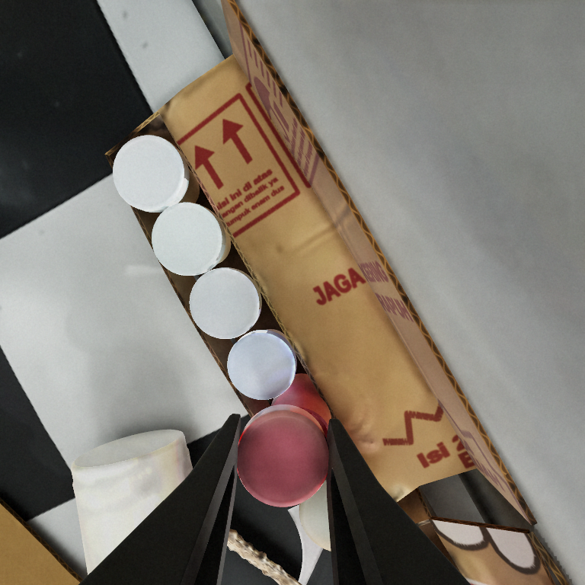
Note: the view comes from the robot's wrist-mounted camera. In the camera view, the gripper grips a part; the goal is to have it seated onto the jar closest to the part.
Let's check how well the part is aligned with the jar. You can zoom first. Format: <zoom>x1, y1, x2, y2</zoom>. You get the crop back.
<zoom>200, 340, 370, 510</zoom>
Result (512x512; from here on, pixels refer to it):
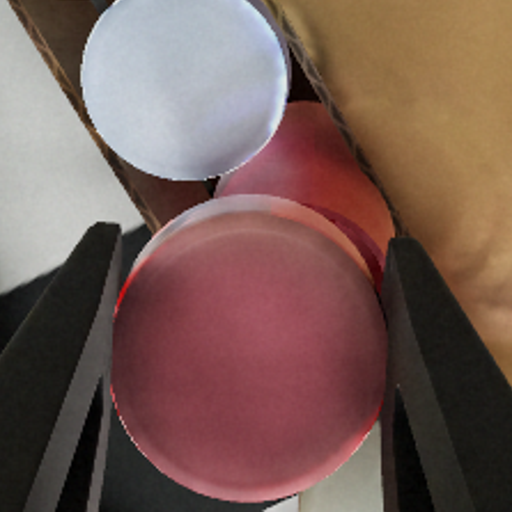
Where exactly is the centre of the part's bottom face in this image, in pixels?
(249, 328)
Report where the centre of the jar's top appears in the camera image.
(293, 303)
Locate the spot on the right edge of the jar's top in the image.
(398, 319)
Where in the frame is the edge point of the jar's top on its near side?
(306, 202)
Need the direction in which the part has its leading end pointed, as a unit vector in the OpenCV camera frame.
[-0.02, 0.09, 1.00]
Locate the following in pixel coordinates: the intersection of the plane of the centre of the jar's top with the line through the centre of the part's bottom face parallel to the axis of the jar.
(254, 302)
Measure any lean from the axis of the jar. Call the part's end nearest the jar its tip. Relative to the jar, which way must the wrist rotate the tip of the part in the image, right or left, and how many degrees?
Right, 3 degrees
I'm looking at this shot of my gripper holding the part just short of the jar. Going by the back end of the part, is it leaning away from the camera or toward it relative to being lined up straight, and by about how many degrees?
Toward the camera, 9°
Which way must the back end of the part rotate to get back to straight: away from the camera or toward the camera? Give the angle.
Away from the camera, 9°
